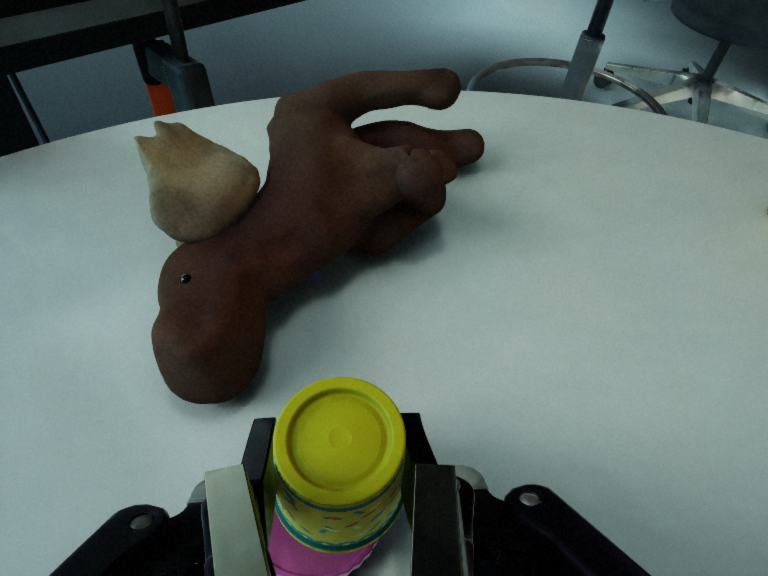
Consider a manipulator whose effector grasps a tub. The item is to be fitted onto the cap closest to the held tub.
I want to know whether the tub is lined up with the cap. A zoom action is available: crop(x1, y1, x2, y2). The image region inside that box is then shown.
crop(170, 256, 490, 576)
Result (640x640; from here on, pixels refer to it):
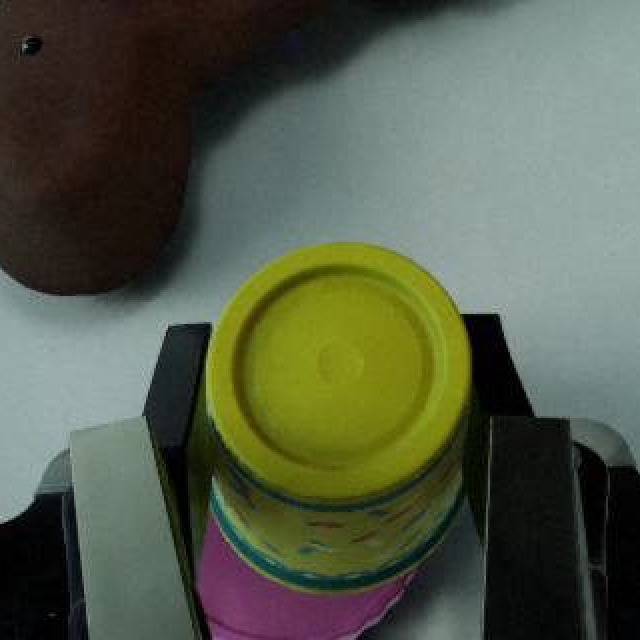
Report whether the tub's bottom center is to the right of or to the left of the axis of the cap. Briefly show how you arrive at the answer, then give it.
Bottom at (339, 449), cap at (291, 496)
Gap along the axis ≈ 16.7 mm
Pushed straight on, it lands at (338, 484)
Its miss has a component of 47.6 px to the right
Scale that way ≈ 5.39 px/mm
Offset = 47.6 / 5.39 = 8.8 mm
Answer: right
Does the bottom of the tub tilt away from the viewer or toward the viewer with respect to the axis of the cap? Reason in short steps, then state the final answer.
If it were straight, the tub would be seen about 21° from end-on
It's seen about 15° from end-on
Its back end leans 21 - 15 = 6° toward the viewer, so its bottom points away from the viewer
Answer: away
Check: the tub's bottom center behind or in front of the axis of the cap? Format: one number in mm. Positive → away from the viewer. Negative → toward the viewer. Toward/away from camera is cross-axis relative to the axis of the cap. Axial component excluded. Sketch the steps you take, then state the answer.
Bottom at (339, 449), cap at (291, 496)
Gap along the axis ≈ 16.7 mm
Pushed straight on, it lands at (338, 484)
Its miss has a component of 9.6 px away from the viewer
Scale that way ≈ 5.42 px/mm
Offset = 9.6 / 5.42 = 1.8 mm
Answer: +1.8
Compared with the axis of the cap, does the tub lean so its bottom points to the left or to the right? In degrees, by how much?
right, 1 degree
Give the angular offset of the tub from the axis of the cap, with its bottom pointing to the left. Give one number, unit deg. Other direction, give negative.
-1
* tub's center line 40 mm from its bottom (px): (340, 376)
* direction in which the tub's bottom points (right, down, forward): [-0.07, 0.56, 0.82]
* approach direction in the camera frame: [-0.07, 0.66, 0.75]
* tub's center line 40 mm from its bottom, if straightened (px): (342, 346)
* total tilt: 7 degrees
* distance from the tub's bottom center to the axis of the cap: 9.0 mm
